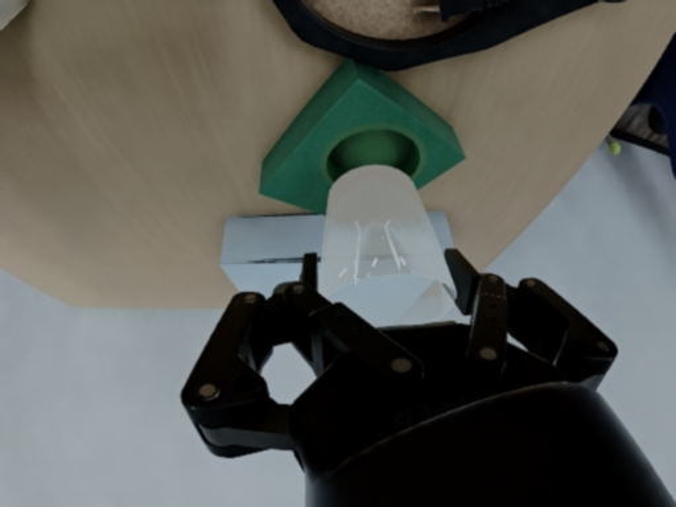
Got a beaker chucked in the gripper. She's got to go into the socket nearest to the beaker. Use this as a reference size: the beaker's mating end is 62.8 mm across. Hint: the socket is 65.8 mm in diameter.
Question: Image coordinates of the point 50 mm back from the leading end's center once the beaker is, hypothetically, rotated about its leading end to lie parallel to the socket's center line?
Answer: (382, 268)
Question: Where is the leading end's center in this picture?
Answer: (372, 199)
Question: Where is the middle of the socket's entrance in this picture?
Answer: (373, 164)
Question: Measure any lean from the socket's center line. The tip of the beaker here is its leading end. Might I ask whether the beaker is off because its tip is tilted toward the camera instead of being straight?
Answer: No
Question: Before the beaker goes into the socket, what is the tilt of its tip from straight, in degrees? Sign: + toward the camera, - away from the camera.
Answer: -10°
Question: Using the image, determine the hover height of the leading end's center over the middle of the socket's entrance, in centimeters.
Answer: 2.45 cm
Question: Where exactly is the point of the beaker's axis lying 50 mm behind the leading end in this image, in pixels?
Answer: (381, 261)
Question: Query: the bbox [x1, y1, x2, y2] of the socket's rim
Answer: [326, 128, 420, 193]
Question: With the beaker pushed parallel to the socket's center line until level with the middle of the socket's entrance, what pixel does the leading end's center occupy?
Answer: (368, 172)
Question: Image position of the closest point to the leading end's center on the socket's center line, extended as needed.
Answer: (378, 192)
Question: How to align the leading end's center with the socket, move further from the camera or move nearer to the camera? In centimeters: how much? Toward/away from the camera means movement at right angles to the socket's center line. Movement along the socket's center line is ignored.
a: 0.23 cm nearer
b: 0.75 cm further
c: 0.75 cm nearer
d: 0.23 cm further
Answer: c
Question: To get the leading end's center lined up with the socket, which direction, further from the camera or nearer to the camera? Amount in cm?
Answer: Nearer, 0.75 cm
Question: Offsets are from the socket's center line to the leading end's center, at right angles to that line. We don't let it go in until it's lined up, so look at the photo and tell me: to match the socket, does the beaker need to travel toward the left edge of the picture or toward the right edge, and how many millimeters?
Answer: Toward the right edge, 4.9 mm
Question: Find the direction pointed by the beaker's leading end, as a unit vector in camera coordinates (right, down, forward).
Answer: [-0.03, -0.82, 0.58]
